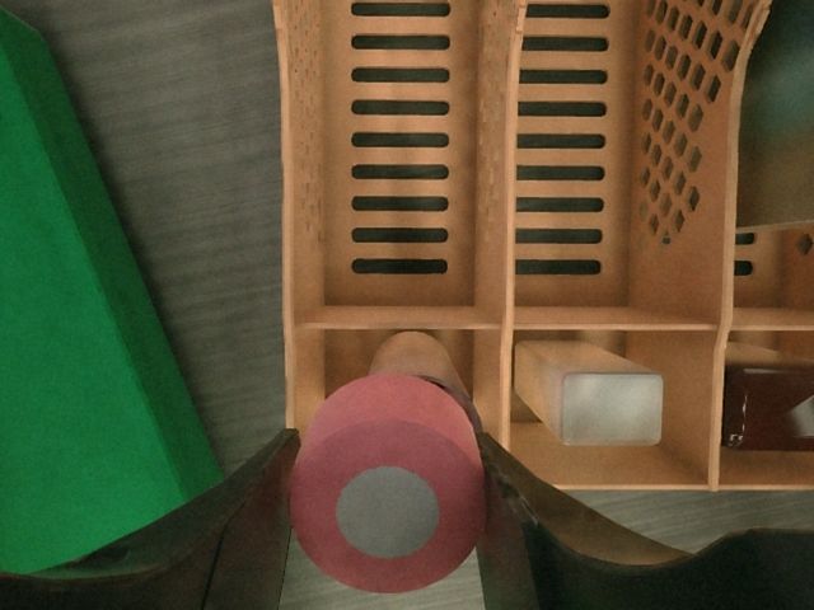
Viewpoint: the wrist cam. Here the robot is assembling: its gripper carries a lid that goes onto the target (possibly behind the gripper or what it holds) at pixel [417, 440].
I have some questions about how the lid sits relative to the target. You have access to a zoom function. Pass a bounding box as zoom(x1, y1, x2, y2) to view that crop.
zoom(280, 290, 600, 610)
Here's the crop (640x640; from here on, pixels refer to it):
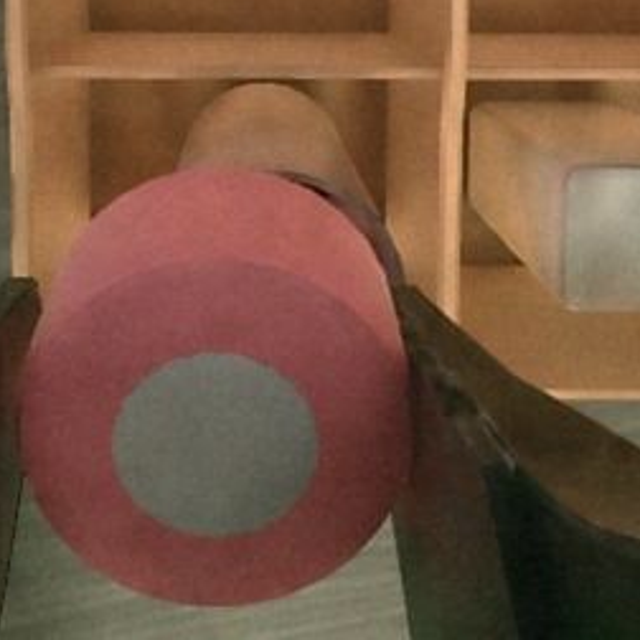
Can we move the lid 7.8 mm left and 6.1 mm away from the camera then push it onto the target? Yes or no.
No. That move goes the wrong way. Swing the lid's back end 9° towards the camera, pivoting on its leading end. Shift the lid 7.8 mm right and 6.1 mm away from the camera. Then slide it straight on.
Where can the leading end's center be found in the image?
(221, 330)
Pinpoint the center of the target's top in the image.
(275, 300)
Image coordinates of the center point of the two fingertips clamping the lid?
(219, 269)
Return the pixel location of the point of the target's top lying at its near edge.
(273, 168)
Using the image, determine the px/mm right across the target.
6.4
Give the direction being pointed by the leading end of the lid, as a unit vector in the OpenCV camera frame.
[-0.01, -0.22, 0.98]
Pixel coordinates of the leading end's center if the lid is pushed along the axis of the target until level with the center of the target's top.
(225, 263)
